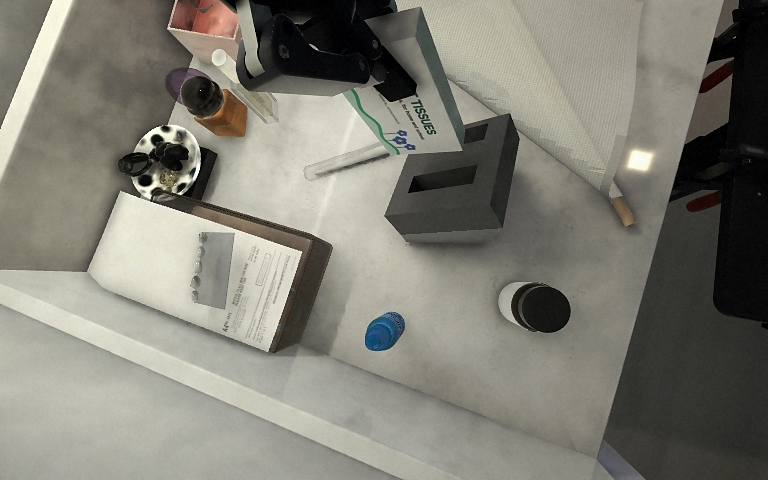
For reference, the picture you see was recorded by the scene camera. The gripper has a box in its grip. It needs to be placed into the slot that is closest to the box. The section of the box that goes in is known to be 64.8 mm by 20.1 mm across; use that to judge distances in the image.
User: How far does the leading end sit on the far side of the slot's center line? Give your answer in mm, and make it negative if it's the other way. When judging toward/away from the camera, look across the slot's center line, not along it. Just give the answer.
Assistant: 6
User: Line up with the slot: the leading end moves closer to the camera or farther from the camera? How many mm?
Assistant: closer, 6 mm
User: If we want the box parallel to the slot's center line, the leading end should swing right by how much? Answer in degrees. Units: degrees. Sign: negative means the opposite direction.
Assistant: 1
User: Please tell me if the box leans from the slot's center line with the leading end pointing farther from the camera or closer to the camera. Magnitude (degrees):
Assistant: farther, 22 degrees
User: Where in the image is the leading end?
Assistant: (426,143)
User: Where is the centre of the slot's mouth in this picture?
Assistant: (441,179)
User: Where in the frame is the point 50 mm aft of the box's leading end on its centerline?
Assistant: (406,107)
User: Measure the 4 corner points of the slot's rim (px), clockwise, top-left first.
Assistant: (413,176), (477,164), (472,183), (407,193)
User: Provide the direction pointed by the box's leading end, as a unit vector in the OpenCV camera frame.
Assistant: [0.40, 0.28, 0.87]
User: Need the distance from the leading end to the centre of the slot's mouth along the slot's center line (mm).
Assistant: 37 mm
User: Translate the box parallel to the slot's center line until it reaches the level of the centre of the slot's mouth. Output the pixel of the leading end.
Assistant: (444,172)
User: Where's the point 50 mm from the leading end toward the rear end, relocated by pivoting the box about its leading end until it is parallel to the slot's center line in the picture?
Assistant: (397,95)
